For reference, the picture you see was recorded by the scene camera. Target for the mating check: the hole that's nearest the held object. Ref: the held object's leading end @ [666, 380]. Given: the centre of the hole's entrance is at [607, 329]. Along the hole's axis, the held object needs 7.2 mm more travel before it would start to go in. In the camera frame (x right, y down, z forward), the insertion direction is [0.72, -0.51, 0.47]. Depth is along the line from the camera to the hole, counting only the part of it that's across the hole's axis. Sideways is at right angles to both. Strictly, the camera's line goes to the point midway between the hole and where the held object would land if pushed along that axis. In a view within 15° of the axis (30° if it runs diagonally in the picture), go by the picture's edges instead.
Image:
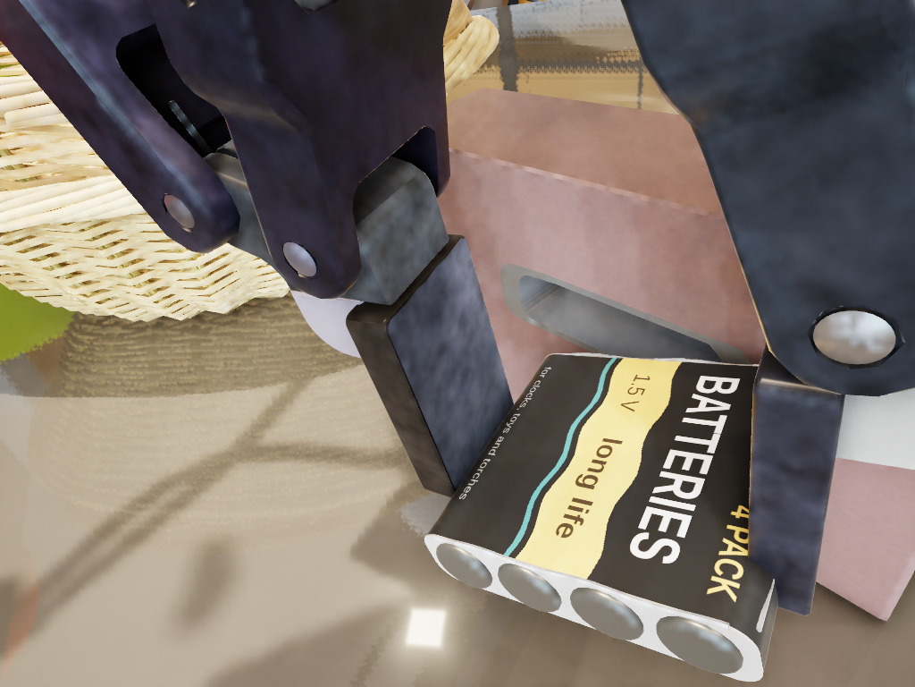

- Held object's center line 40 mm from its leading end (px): [572, 582]
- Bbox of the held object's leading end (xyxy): [545, 350, 820, 418]
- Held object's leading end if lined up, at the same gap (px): [583, 348]
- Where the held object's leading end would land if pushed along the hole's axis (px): [689, 358]
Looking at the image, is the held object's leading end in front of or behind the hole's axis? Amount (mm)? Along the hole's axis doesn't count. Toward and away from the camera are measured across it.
In front, 10.7 mm
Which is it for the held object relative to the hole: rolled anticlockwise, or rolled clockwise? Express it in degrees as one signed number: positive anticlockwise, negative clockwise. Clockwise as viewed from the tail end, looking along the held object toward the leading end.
12.5
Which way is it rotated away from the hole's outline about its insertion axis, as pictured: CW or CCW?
CCW
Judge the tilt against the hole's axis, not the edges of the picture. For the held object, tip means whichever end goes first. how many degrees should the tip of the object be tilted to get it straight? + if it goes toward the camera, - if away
+7.4°
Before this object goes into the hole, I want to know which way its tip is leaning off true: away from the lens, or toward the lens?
Away from the lens
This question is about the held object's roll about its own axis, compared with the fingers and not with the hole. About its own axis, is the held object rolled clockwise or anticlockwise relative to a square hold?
Anticlockwise
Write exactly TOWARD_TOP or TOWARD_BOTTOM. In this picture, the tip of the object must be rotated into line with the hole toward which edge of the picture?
TOWARD_BOTTOM
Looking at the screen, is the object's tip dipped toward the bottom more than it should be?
No
